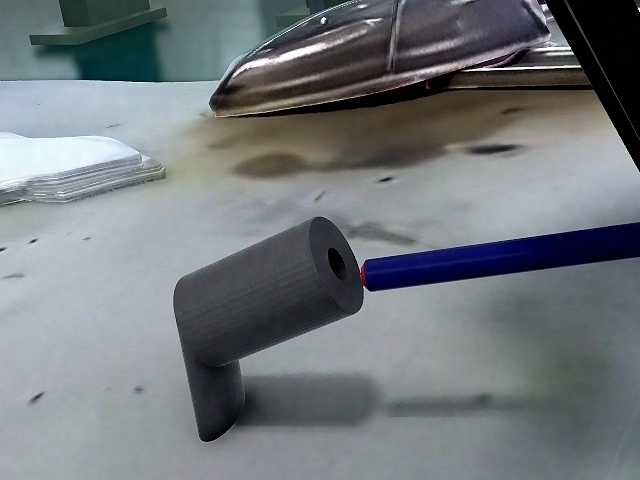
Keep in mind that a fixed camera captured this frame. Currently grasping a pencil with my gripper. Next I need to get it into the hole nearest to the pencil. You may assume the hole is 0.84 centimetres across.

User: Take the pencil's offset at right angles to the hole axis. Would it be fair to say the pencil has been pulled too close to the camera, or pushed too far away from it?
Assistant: pulled
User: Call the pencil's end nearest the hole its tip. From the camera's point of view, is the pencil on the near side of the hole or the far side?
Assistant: The near side.
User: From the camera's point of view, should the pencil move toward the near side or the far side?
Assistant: Toward the far side.
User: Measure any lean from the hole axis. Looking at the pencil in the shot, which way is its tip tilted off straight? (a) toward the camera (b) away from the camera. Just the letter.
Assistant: a
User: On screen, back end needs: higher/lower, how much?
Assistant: Higher, 15°
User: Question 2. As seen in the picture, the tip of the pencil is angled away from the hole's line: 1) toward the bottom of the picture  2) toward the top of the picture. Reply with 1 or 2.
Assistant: 2
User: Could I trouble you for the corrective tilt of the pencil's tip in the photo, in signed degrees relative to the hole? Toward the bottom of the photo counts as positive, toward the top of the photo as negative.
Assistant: +15°
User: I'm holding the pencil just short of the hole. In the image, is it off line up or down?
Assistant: down
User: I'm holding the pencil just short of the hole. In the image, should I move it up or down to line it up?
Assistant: up
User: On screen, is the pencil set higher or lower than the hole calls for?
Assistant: lower
